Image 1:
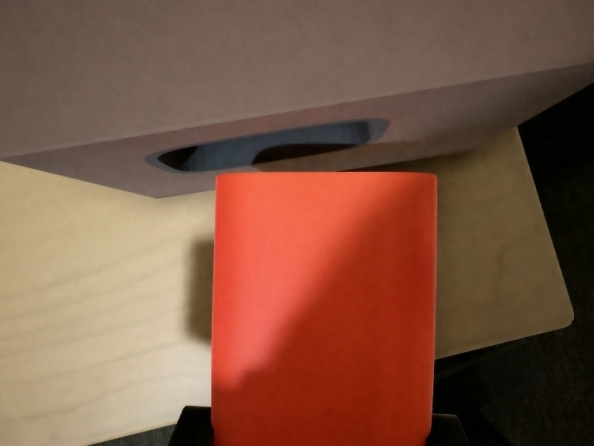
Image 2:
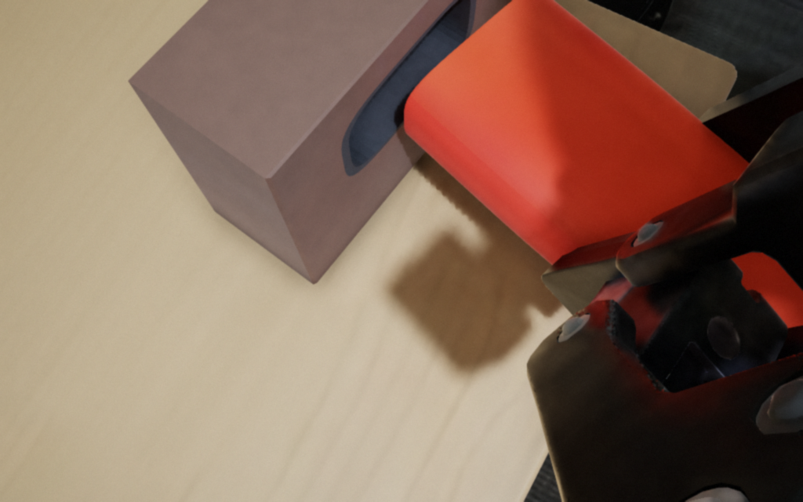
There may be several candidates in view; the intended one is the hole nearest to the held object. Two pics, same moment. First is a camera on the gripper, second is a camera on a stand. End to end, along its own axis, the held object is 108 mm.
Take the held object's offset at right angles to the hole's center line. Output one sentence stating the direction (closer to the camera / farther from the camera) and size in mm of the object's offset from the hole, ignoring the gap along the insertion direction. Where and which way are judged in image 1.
The object is 3.7 mm closer to the camera.
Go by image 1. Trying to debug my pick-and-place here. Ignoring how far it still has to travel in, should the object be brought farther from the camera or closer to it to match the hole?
Farther
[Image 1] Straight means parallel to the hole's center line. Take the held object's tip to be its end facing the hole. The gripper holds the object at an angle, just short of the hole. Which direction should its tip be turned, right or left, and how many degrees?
Left, 9.1 degrees
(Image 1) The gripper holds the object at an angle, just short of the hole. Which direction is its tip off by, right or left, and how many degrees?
Right, 9.1 degrees
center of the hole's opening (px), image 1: (269, 149)
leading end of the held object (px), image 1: (323, 178)
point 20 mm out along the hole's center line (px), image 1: (282, 246)
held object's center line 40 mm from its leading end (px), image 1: (320, 386)
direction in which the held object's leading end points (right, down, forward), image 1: [0.02, -1.00, 0.03]
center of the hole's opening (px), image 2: (411, 82)
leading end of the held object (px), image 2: (470, 60)
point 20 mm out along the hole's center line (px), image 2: (487, 130)
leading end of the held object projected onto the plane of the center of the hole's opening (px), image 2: (439, 41)
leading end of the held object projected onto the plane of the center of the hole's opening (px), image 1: (317, 138)
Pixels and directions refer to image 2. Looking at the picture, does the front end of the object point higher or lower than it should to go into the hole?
higher
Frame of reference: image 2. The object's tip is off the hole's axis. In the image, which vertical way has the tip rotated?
Up
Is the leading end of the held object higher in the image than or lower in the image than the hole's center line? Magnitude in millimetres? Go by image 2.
higher, 10.5 mm
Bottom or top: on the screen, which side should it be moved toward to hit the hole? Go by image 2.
bottom
